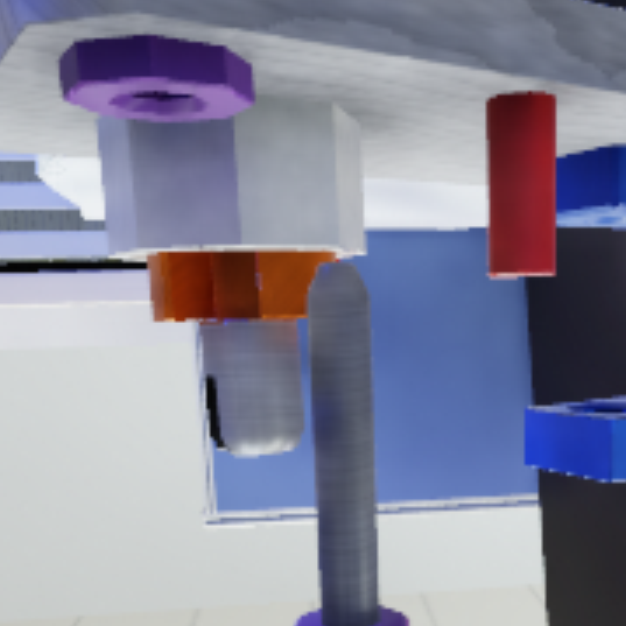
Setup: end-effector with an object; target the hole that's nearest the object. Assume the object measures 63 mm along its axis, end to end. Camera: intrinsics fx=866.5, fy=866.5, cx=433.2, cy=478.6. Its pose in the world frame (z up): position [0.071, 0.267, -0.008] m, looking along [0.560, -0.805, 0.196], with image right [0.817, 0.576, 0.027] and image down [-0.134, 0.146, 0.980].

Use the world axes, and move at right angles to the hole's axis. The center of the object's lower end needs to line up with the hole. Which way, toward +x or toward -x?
-x
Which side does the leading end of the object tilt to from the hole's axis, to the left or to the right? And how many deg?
1° right
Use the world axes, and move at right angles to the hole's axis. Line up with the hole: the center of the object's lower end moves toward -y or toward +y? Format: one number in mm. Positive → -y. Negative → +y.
9.6
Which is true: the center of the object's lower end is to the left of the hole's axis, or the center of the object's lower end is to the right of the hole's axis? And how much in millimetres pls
17.5 mm right
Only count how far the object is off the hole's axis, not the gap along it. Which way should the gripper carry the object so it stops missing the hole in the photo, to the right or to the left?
It should carry it to the left.
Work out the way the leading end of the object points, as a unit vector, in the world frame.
[0.01, 0.00, -1.00]
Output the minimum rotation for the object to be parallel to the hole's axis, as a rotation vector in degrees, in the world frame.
[0, 1, 0]
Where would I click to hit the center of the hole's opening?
[160, 103]
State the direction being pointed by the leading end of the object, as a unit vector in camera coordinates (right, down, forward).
[-0.02, -0.98, -0.19]
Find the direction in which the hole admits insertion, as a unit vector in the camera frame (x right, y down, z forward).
[-0.03, -0.98, -0.20]
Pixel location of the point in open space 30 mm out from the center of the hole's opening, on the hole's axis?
[184, 388]
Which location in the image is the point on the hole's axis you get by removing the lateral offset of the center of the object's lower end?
[174, 267]
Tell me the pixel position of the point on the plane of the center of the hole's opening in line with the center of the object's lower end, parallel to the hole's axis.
[329, 100]
